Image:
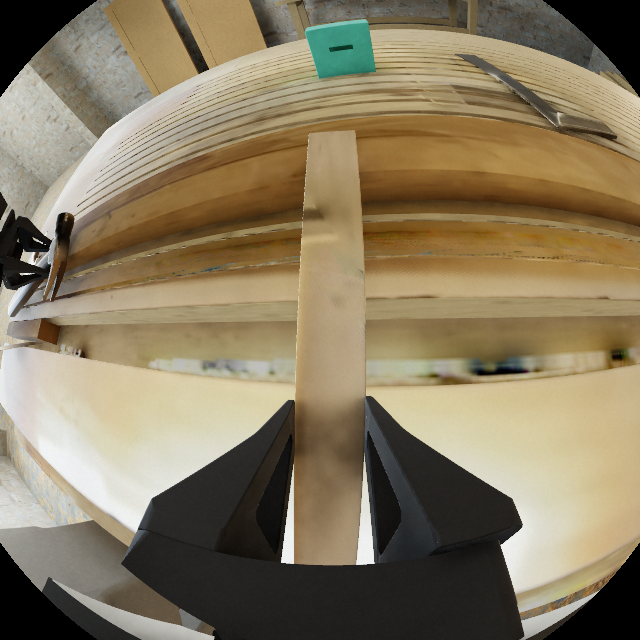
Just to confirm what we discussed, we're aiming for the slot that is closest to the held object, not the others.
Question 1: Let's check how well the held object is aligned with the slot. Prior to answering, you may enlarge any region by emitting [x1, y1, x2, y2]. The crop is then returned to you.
[210, 10, 500, 300]
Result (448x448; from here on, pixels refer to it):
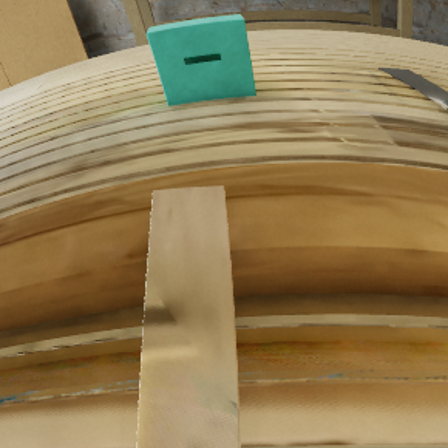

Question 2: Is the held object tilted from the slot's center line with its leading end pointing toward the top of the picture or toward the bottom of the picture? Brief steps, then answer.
Leading end at (188, 191)
50 mm back along its center line: (189, 275)
If it were straight, that would be at (188, 267)
The difference has a component of 9.2 px toward the bottom of the picture
At about 2.0 px/mm, that's 9.2 / 2.0 = 4.6 mm
Its tail end leans asin(4.6 / 50) = 5° that way, so its leading end points toward the top of the picture
=> Up

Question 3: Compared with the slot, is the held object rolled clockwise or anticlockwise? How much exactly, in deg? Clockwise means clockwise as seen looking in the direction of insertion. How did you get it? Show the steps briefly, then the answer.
Across its leading end, its midline runs from (153, 195) to (224, 189)
Matched to the slot, that would run from (154, 197) to (224, 187)
So it's rolled about 4° clockwise
=> 4 degrees clockwise

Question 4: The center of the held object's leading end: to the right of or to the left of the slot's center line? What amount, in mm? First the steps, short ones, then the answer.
Leading end at (188, 191), slot at (202, 58)
Gap along the axis ≈ 245.2 mm
Pushed straight in, it lands at (189, 58)
Its miss has a component of 13.6 px to the left
Scale that way ≈ 1.19 px/mm
Offset = 13.6 / 1.19 = 11.4 mm
=> 11.4 mm left

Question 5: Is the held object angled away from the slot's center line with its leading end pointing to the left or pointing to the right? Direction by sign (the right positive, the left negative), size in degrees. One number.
-1

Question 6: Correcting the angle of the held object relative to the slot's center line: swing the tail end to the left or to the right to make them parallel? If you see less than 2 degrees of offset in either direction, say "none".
none

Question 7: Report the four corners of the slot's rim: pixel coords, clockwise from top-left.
(183, 58), (220, 53), (221, 60), (185, 64)

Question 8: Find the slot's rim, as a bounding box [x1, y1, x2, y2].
[183, 53, 221, 64]

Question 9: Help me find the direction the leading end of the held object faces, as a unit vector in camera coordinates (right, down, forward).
[0.02, -0.98, 0.22]
